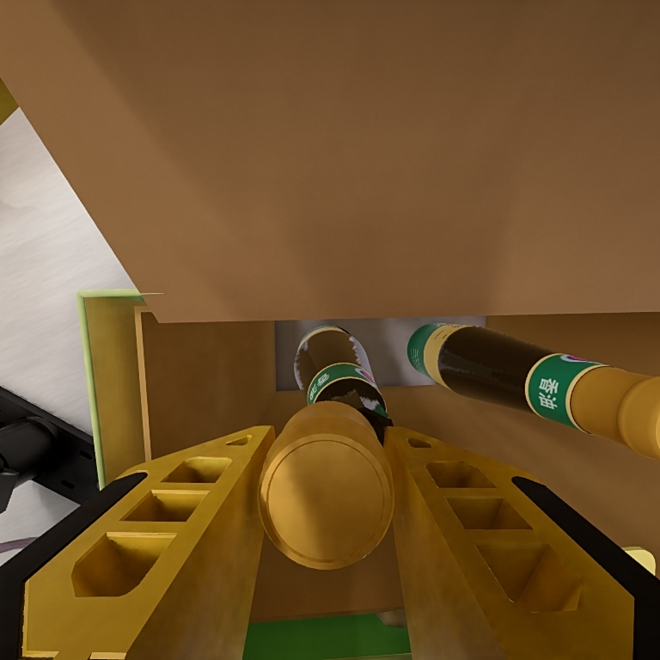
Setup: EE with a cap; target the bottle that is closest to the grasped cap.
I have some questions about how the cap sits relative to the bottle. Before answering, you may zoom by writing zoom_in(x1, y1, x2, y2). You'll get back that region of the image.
zoom_in(140, 320, 420, 600)
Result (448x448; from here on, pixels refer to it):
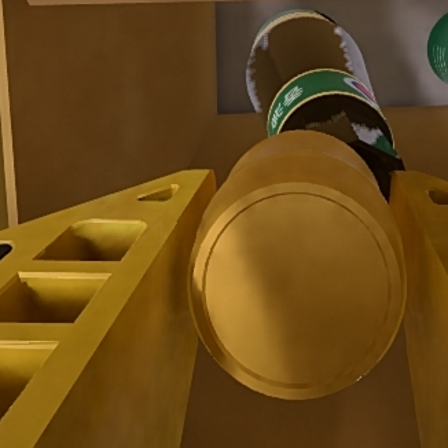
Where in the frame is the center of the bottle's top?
(353, 202)
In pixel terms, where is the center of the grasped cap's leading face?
(301, 210)
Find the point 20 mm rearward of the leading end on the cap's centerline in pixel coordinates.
(298, 248)
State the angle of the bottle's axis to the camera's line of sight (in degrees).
26
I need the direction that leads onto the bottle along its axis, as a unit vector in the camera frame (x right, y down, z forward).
[-0.07, -0.06, 1.00]
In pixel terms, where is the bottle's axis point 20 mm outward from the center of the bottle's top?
(372, 252)
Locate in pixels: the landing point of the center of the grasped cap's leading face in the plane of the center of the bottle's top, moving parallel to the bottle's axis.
(300, 201)
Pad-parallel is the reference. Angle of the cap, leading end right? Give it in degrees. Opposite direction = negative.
0
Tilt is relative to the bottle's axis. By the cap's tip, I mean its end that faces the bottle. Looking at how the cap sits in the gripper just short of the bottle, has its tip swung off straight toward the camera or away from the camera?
Its tip has swung 9° away from the camera.
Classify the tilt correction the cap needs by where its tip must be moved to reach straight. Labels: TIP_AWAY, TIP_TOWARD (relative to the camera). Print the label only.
TIP_TOWARD
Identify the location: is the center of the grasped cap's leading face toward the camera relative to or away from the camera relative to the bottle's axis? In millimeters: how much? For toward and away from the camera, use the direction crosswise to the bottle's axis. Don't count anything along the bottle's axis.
3.5 mm toward
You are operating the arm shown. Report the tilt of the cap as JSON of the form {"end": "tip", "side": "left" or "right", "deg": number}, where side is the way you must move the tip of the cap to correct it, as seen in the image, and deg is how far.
{"end": "tip", "side": "left", "deg": 3}
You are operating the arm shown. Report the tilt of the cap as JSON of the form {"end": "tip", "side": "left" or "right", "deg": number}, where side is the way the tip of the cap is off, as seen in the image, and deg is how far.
{"end": "tip", "side": "right", "deg": 3}
